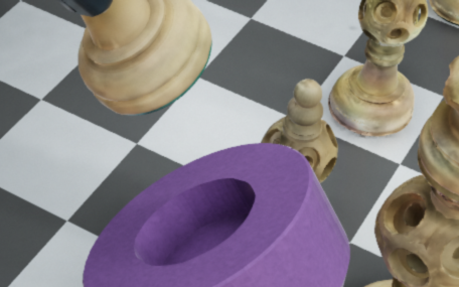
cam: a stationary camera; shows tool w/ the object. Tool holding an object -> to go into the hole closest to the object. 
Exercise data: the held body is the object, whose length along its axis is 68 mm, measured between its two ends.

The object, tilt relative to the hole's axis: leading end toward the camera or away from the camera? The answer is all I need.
Away

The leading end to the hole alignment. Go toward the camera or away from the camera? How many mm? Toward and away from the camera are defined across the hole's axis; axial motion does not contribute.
2.0 mm toward

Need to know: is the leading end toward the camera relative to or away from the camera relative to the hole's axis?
Away

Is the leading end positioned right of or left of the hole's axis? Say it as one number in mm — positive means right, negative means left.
10.9

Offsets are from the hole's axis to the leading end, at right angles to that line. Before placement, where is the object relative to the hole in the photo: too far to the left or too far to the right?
It's too far to the right.
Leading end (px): (155, 62)
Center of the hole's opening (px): (193, 220)
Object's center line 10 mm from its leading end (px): (130, 34)
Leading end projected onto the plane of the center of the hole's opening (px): (231, 193)
